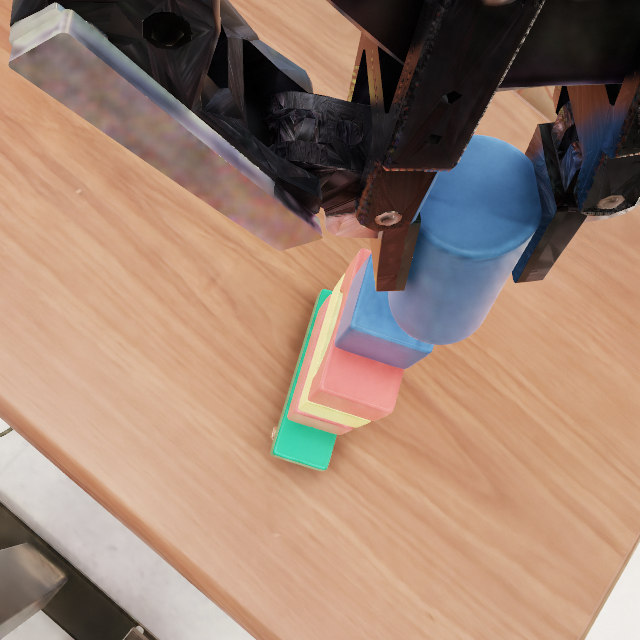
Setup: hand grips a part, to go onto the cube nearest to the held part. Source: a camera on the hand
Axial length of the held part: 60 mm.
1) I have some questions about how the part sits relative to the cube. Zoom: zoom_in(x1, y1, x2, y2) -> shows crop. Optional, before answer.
zoom_in(240, 120, 630, 510)
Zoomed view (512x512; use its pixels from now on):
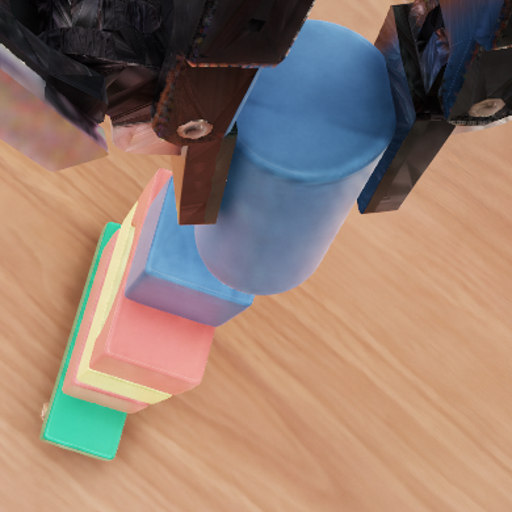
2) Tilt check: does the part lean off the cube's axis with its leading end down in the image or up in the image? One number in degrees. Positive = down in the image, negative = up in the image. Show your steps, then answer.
Leading end at (260, 233)
50 mm back along its center line: (298, 128)
If it were straight, that would be at (360, 149)
The difference has a component of 19.8 px up in the image
At about 5.39 px/mm, that's 19.8 / 5.39 = 3.7 mm
Its tail end leans asin(3.7 / 50) = 4° that way, so its leading end points down in the image
Answer: 4
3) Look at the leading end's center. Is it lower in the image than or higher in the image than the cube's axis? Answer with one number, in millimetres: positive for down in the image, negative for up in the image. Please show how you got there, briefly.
Leading end at (260, 233), cube at (213, 237)
Gap along the axis ≈ 27.2 mm
Pushed straight on, it lands at (223, 264)
Its miss has a component of 26.1 px down in the image
Scale that way ≈ 3.73 px/mm
Offset = 26.1 / 3.73 = 7.0 mm
Answer: 7.0
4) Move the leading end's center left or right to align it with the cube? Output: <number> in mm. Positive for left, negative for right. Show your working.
Leading end at (260, 233), cube at (213, 237)
Gap along the axis ≈ 27.2 mm
Pushed straight on, it lands at (223, 264)
Its miss has a component of 9.1 px right
Scale that way ≈ 3.74 px/mm
Offset = 9.1 / 3.74 = 2.4 mm
Answer: 2.4
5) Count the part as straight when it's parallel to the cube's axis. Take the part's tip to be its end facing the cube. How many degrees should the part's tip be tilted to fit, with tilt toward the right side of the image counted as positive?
-12°
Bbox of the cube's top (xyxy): [144, 168, 279, 308]
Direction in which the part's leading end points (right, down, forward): [0.03, 0.33, 0.94]
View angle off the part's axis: 23°
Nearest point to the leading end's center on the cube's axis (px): (248, 203)
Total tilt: 13°
